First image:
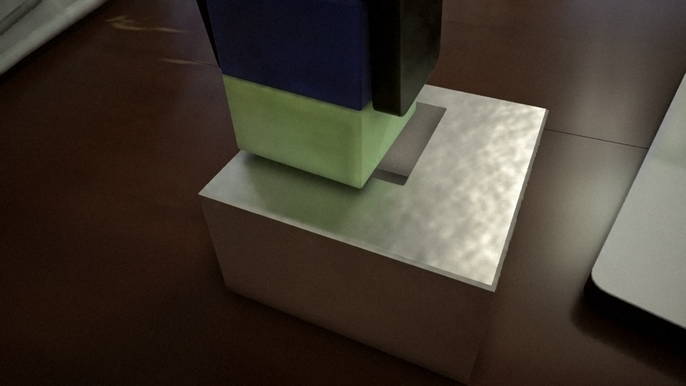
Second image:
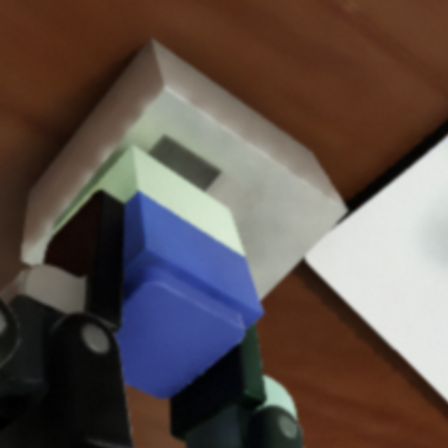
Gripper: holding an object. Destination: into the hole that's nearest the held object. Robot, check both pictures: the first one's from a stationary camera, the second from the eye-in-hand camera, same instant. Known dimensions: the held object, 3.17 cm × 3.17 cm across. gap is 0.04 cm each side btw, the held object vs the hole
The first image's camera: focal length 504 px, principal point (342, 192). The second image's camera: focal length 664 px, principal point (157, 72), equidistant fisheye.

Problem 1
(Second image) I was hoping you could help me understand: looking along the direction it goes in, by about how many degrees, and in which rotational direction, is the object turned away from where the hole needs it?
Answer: 2° clockwise

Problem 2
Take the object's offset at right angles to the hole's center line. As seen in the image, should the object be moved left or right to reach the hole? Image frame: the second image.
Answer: Right
